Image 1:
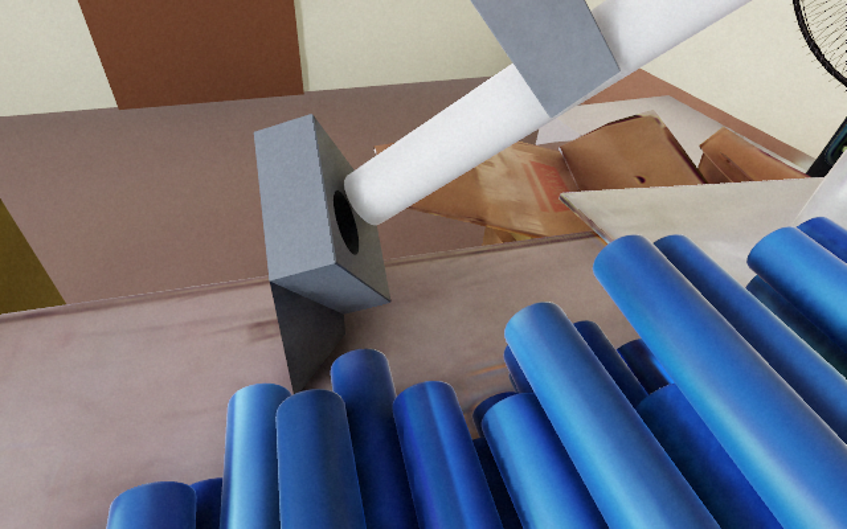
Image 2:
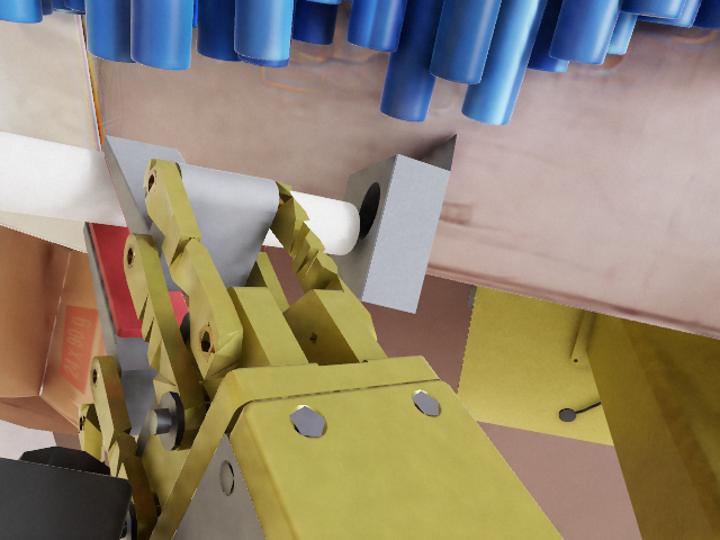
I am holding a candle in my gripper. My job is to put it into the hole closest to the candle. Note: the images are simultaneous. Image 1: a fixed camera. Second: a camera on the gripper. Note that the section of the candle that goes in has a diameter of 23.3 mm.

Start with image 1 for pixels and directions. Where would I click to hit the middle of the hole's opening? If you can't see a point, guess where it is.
(346, 222)
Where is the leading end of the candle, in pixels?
(362, 200)
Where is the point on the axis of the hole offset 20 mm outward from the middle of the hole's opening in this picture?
(395, 209)
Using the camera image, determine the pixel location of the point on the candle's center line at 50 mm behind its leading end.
(466, 134)
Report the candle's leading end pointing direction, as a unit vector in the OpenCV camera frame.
[-0.81, 0.43, 0.39]
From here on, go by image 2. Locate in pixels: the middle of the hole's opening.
(368, 210)
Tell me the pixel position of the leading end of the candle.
(345, 229)
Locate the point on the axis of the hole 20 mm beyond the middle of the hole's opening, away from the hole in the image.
(324, 198)
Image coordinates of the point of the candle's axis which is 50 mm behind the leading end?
(239, 211)
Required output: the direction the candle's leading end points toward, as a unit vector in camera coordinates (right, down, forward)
[0.80, 0.09, 0.59]
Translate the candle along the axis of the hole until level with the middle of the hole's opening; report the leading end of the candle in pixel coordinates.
(359, 233)
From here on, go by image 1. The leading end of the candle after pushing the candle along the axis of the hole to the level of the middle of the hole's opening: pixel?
(347, 205)
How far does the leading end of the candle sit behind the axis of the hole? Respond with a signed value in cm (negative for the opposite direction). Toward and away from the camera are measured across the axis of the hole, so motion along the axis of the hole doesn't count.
+0.89
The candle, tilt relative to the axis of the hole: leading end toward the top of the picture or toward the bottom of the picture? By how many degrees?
Down, 14.3°
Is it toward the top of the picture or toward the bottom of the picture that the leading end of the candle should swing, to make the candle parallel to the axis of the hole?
Up
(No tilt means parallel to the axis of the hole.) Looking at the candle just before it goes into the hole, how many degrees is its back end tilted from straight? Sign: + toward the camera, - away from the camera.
+14.1°
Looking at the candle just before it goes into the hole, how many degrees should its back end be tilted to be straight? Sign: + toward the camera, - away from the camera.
-14.1°
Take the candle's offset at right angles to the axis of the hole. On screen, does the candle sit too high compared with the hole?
Yes
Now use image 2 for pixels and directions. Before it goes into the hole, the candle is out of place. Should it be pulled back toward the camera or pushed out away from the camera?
Pulled back
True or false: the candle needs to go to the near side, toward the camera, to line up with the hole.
True
